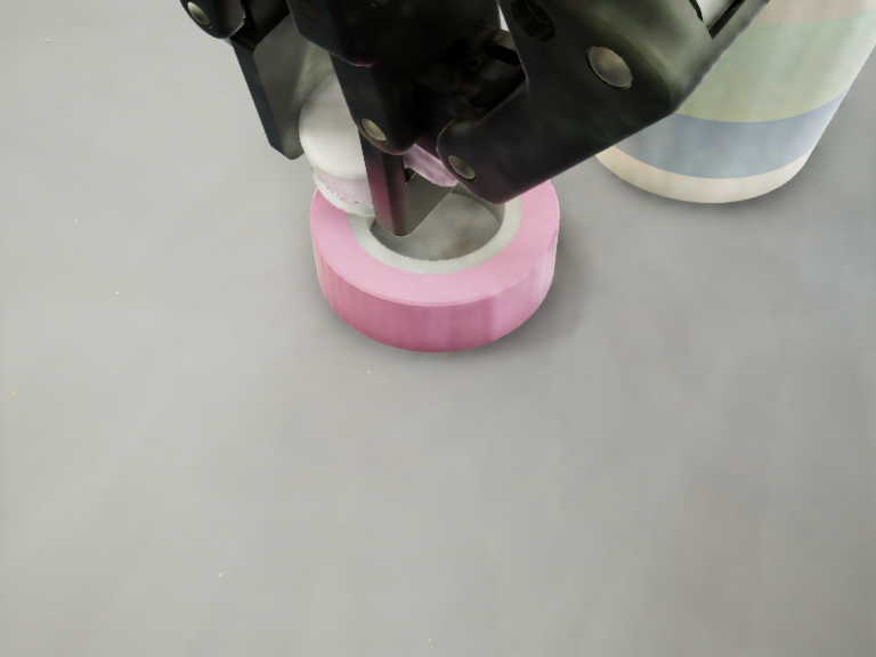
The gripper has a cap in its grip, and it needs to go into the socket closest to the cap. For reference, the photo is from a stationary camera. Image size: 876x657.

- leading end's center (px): [376, 157]
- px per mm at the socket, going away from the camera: 3.5
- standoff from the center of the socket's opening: 5.2 mm
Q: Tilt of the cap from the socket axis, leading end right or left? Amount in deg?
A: right, 8°
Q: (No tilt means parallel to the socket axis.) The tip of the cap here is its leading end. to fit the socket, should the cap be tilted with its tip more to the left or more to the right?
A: left
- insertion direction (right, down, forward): [0.01, 0.62, 0.79]
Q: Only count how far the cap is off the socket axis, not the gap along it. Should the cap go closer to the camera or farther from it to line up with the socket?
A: Closer
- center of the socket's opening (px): [434, 207]
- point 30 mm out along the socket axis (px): [432, 93]
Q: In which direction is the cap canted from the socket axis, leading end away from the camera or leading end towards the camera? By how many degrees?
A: away, 19°
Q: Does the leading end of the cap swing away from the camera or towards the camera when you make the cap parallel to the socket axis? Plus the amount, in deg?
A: towards, 19°
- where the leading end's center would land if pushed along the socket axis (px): [377, 176]
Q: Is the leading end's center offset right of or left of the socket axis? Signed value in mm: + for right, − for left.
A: -11.6
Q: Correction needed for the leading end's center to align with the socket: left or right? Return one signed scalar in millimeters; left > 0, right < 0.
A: -11.6
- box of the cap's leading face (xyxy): [312, 99, 441, 217]
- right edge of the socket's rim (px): [505, 204]
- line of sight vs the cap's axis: 29°
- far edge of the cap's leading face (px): [371, 100]
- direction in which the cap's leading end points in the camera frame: [0.12, 0.31, 0.94]
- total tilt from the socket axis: 21°
